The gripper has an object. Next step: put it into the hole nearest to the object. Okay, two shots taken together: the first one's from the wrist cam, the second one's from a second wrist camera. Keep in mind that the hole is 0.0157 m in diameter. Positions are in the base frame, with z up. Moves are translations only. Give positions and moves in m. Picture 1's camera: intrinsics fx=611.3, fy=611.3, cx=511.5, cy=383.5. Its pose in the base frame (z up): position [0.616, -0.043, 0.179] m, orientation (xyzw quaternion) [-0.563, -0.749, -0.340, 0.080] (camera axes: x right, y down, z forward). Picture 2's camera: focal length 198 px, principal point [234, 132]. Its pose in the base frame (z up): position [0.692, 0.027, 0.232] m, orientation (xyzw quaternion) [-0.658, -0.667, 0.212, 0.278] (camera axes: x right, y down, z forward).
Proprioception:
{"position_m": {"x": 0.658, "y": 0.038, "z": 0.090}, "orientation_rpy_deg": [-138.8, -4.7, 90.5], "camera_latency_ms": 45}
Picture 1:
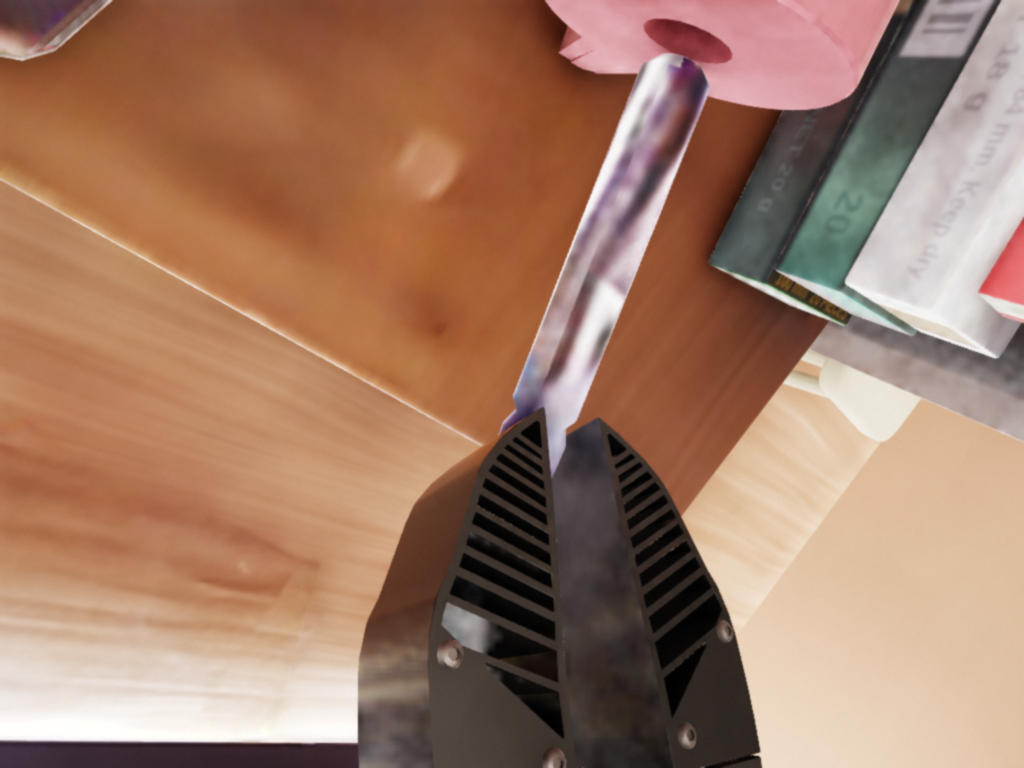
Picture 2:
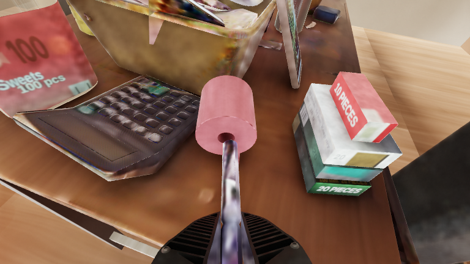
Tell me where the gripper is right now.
{"x": 0.658, "y": 0.038, "z": 0.090}
